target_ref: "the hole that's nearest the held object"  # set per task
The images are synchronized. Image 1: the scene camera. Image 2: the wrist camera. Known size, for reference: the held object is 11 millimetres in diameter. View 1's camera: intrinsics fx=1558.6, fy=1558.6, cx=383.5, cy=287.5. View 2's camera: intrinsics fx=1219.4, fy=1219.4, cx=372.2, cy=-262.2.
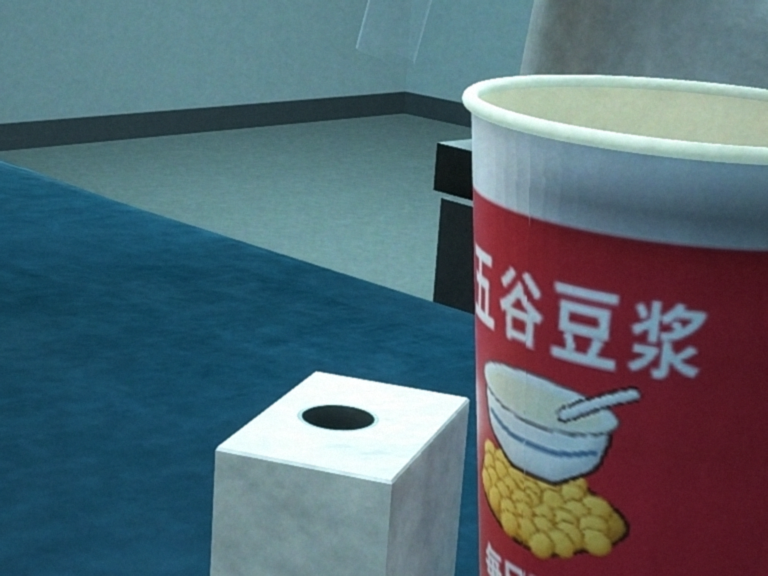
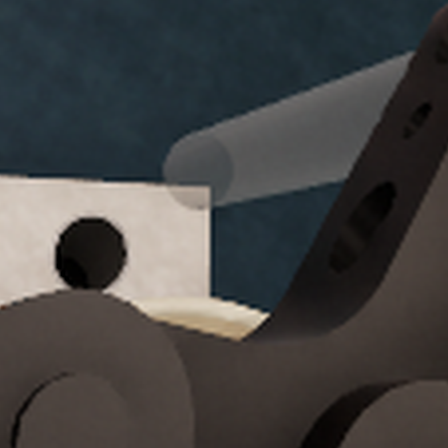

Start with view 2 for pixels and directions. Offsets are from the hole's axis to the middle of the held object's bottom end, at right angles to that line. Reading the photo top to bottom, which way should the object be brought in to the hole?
Toward the top

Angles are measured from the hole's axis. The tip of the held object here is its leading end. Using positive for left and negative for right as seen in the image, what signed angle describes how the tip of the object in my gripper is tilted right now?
2°

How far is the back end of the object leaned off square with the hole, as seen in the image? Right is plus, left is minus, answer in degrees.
2°

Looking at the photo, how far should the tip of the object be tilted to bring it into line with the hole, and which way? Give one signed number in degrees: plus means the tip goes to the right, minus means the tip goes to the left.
2°

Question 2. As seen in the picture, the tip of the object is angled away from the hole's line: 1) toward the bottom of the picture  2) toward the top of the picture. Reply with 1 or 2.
2
